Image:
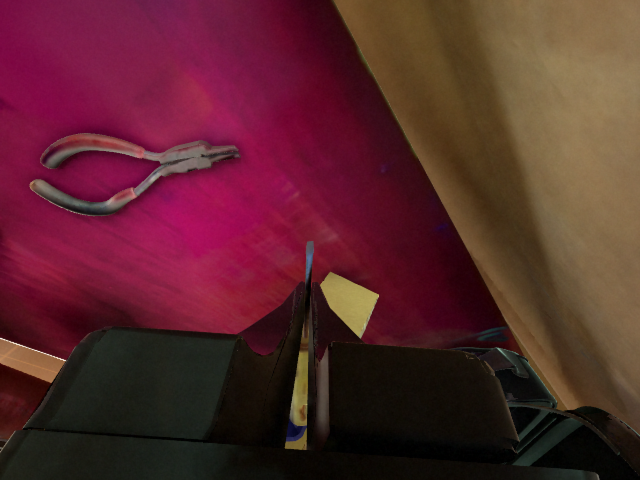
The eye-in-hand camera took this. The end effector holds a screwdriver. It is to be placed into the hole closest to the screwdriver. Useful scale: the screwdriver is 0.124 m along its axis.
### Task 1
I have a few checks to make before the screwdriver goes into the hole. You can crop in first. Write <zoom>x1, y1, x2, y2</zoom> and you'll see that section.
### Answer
<zoom>220, 310, 370, 460</zoom>
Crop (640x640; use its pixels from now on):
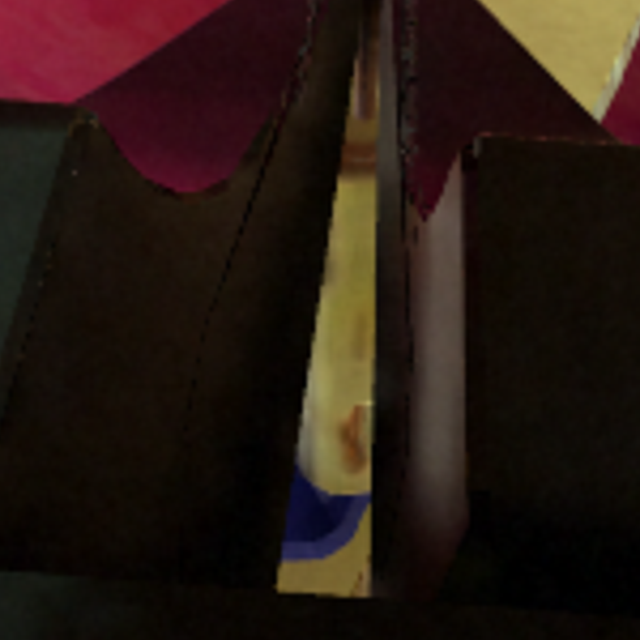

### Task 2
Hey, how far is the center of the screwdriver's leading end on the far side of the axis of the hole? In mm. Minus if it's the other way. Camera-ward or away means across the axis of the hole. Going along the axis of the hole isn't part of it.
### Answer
3

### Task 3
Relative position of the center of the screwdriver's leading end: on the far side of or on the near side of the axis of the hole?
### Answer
Far side

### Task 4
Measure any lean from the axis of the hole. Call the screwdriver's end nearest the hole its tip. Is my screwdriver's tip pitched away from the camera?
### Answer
No.

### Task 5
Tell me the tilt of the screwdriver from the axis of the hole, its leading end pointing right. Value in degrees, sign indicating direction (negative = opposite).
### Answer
6.8
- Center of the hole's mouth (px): x=284, y=452
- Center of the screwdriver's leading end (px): x=347, y=441
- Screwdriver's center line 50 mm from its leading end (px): x=359, y=206
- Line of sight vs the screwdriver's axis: 31.8°
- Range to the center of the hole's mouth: 22.1 cm
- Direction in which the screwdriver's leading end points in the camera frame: [-0.06, 0.88, 0.48]
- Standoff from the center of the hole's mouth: 2 mm
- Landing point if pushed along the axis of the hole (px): x=346, y=446
